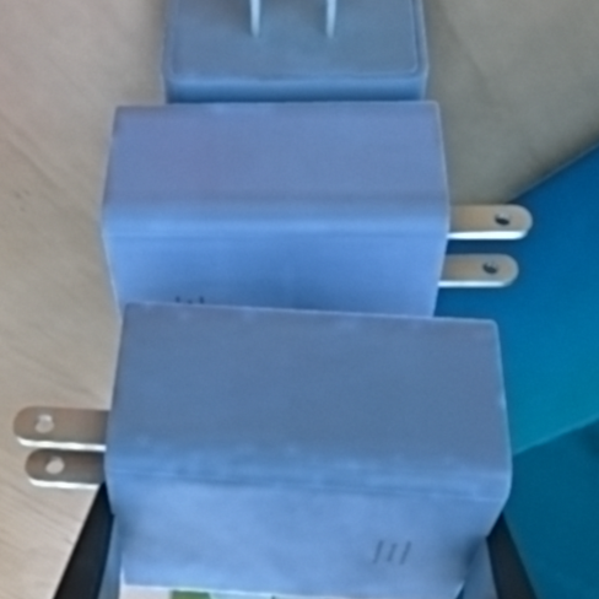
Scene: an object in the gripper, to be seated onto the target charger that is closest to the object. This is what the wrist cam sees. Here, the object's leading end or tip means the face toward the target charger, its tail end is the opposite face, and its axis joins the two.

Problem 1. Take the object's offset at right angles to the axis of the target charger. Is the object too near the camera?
No
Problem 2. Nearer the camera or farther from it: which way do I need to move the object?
Nearer the camera.
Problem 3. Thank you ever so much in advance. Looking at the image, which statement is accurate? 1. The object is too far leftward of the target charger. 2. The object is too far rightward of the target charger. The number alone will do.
2
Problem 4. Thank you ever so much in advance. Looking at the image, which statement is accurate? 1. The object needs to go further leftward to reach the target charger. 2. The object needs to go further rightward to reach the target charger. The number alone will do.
1
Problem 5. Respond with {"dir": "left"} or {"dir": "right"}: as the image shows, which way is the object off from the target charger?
{"dir": "right"}
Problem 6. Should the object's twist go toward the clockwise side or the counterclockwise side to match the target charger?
counterclockwise
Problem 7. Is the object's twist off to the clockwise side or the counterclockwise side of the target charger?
clockwise
